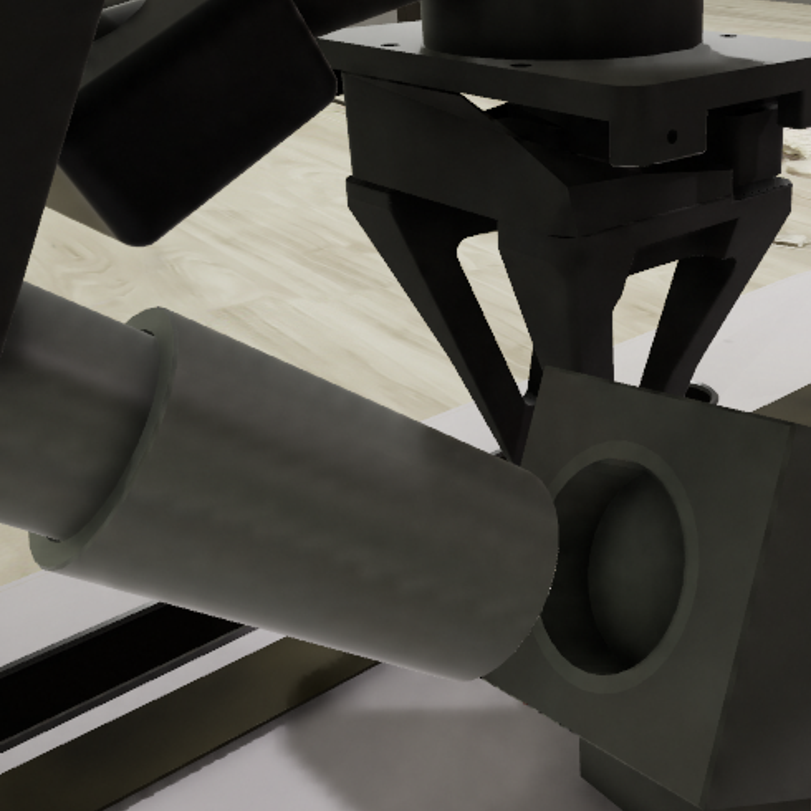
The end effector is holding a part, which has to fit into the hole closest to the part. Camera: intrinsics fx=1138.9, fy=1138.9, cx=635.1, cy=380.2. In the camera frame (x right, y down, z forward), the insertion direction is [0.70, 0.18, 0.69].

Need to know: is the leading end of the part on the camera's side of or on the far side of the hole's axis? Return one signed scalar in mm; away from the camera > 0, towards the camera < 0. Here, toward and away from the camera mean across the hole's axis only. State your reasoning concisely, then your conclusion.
Leading end at (483, 571), hole at (605, 564)
Gap along the axis ≈ 27.3 mm
Pushed straight in, it lands at (640, 584)
Its miss has a component of 37.4 px towards the camera
Scale that way ≈ 5.02 px/mm
Offset = 37.4 / 5.02 = 7.5 mm
Final answer: -7.5
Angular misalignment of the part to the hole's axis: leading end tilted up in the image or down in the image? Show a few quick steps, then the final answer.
Leading end at (483, 571)
50 mm back along its center line: (77, 425)
If it were straight, that would be at (47, 534)
The difference has a component of 111.8 px up in the image
At about 10.99 px/mm, that's 111.8 / 10.99 = 10.2 mm
Its back end leans asin(10.2 / 50) = 12° that way, so its leading end points down in the image
Final answer: down
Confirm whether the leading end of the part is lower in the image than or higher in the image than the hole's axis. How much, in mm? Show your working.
Leading end at (483, 571), hole at (605, 564)
Gap along the axis ≈ 27.3 mm
Pushed straight in, it lands at (640, 584)
Its miss has a component of 17.2 px down in the image
Scale that way ≈ 7.23 px/mm
Offset = 17.2 / 7.23 = 2.4 mm
Final answer: lower, 2.4 mm
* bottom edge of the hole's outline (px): (594, 674)
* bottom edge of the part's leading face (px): (452, 681)
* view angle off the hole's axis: 46°
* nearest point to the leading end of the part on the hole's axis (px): (449, 548)
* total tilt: 12°
